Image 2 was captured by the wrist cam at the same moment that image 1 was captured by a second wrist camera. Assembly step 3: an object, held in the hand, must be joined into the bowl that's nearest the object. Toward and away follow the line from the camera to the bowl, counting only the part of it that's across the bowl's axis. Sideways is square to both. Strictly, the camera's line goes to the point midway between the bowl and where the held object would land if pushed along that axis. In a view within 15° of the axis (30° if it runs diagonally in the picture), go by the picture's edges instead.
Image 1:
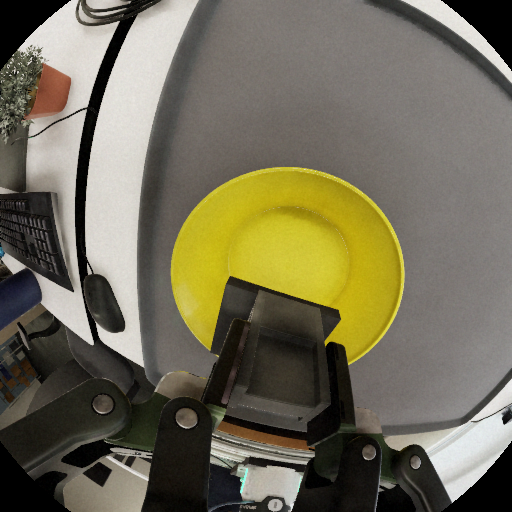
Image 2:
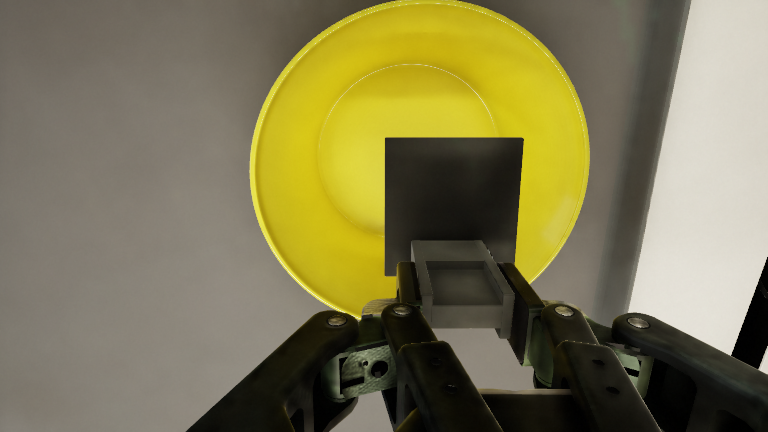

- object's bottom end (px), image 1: (267, 334)
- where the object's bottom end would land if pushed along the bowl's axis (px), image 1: (274, 300)
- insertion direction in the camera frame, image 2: [-0.05, -0.37, 0.93]
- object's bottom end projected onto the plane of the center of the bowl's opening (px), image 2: (436, 182)
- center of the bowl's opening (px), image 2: (422, 187)
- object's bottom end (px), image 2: (450, 206)
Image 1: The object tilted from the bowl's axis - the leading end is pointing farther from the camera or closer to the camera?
closer
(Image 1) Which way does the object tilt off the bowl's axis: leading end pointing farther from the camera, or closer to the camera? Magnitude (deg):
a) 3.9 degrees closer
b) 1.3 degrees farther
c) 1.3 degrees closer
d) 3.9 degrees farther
a
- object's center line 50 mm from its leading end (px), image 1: (254, 415)
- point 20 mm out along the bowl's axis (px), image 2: (427, 200)
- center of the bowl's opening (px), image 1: (285, 300)
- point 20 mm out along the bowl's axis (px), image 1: (283, 317)
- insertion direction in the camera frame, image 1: [0.17, -0.35, 0.92]
